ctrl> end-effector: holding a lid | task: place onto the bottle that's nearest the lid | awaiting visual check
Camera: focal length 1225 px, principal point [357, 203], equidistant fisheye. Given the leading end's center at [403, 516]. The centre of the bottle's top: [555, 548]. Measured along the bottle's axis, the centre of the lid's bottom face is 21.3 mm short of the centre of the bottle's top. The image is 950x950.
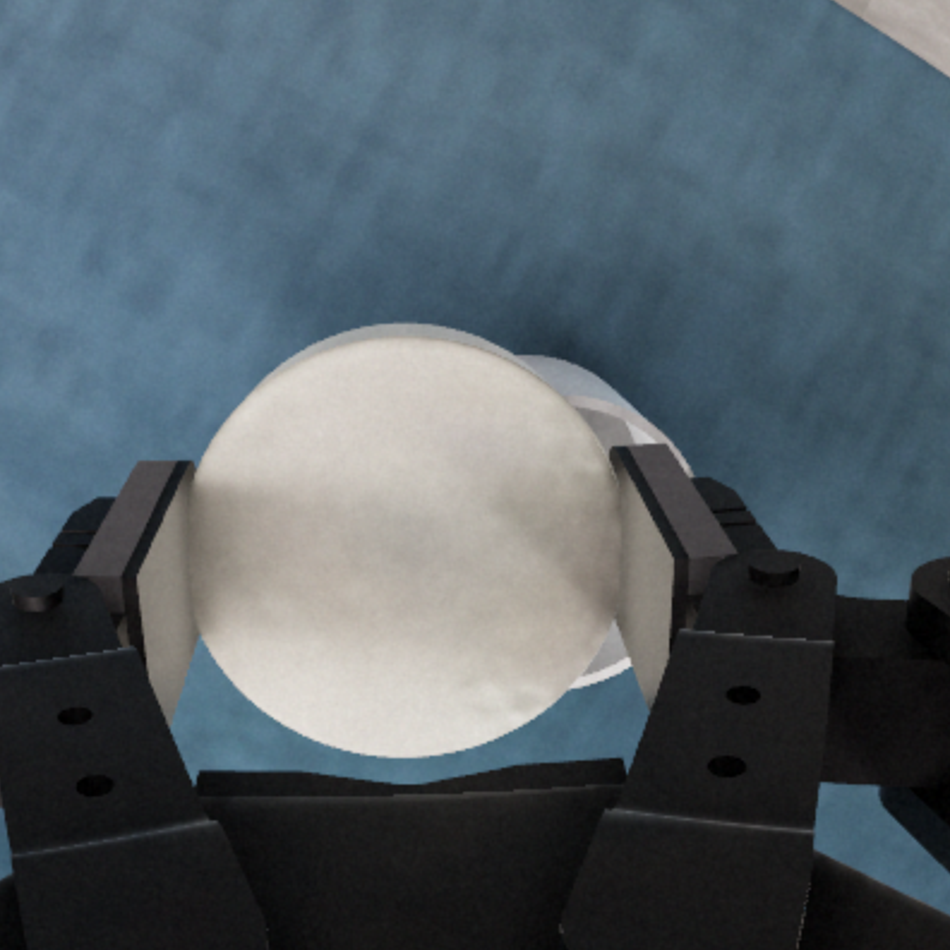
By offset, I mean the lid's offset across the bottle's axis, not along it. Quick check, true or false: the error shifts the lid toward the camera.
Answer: True
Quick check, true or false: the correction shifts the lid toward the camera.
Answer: False
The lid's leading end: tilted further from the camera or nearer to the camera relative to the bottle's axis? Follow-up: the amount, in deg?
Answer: nearer, 1 degree
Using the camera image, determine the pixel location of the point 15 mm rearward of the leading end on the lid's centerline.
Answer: [404, 550]
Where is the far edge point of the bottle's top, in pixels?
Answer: [597, 683]
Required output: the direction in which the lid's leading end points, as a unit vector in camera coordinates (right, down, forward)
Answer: [0.03, -0.03, 1.00]
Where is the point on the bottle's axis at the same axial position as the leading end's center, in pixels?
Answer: [577, 591]
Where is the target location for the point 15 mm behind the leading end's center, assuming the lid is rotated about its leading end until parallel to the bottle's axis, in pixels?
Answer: [406, 548]
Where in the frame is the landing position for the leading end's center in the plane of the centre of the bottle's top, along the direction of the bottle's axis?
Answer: [400, 480]
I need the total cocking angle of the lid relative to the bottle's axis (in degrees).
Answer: 1 degree
